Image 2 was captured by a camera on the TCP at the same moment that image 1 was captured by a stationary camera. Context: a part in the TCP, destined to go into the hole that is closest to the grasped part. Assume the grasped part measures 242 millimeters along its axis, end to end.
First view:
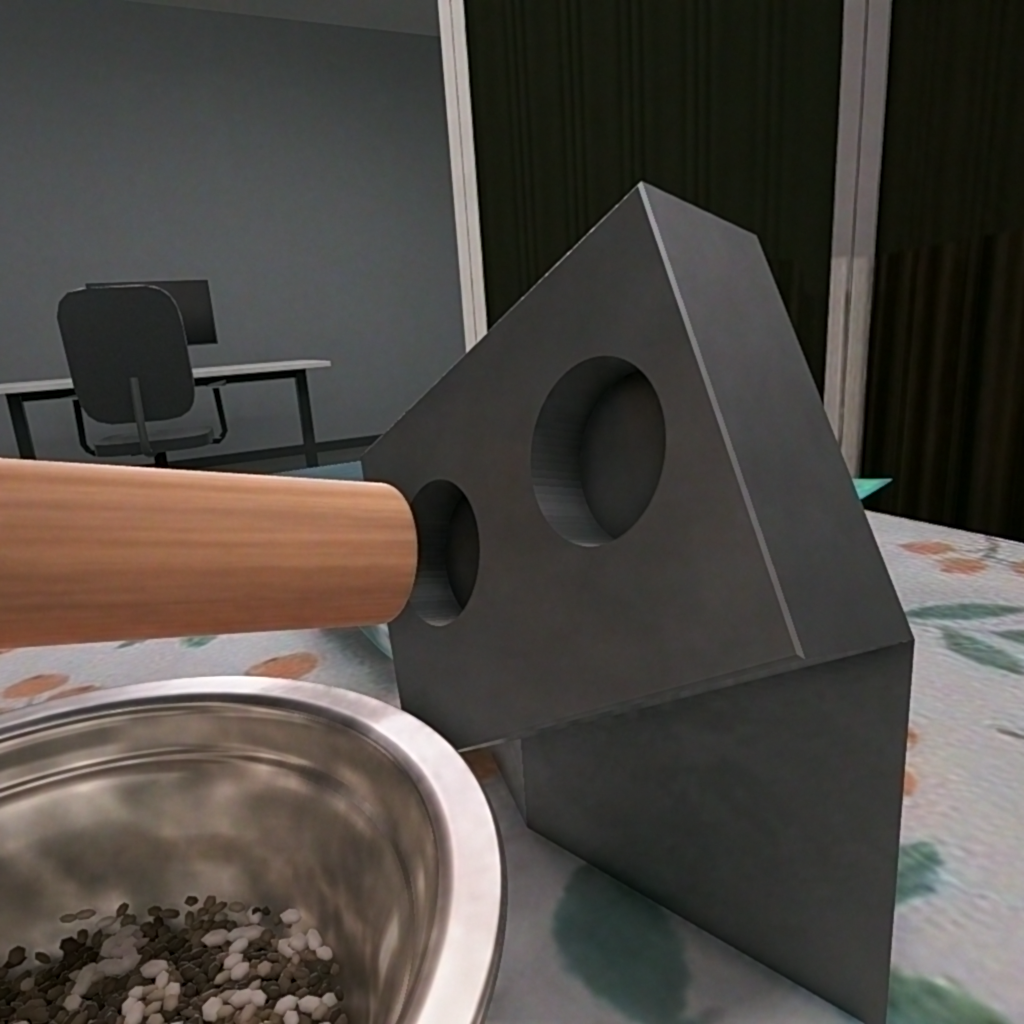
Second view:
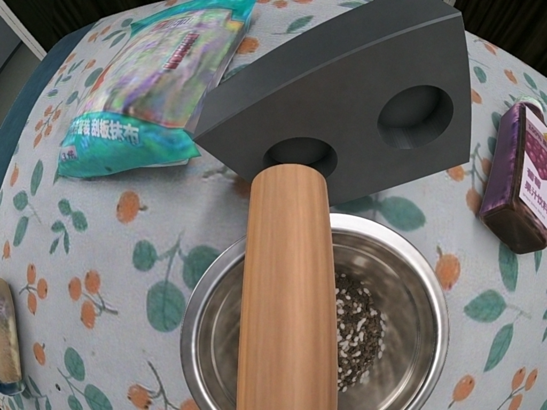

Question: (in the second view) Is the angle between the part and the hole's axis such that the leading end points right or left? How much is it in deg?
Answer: 1 degree right
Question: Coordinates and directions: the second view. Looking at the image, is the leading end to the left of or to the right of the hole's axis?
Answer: left
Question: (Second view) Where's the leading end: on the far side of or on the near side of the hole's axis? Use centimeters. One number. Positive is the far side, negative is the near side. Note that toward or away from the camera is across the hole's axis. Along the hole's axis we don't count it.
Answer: 0.1
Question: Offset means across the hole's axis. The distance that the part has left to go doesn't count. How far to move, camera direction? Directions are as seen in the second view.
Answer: 1 mm toward the camera.
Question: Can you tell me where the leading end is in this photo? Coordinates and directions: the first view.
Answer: (384, 553)
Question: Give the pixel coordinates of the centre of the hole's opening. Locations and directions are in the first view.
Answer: (437, 552)
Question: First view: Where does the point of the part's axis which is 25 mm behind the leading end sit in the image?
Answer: (251, 554)
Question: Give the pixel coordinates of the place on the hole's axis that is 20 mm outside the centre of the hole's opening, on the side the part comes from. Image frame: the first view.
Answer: (340, 552)
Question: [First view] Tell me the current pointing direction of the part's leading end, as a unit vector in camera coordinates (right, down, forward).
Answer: [0.78, 0.03, 0.62]
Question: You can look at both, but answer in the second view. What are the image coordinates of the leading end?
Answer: (289, 186)
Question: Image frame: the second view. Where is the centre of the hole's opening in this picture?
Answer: (300, 164)
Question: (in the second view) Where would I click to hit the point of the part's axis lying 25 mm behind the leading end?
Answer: (289, 254)
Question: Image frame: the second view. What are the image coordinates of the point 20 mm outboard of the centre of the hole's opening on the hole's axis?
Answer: (303, 212)
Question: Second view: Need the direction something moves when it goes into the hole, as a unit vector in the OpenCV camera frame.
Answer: [0.01, -0.86, 0.50]
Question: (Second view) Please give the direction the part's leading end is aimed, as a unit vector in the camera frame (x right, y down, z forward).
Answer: [0.02, -0.86, 0.50]
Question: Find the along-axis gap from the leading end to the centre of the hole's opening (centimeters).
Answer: 0.9
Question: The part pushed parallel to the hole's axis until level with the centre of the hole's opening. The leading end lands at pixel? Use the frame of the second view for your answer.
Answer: (288, 166)
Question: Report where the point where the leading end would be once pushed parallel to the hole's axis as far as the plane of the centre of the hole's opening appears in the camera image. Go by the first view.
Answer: (424, 553)
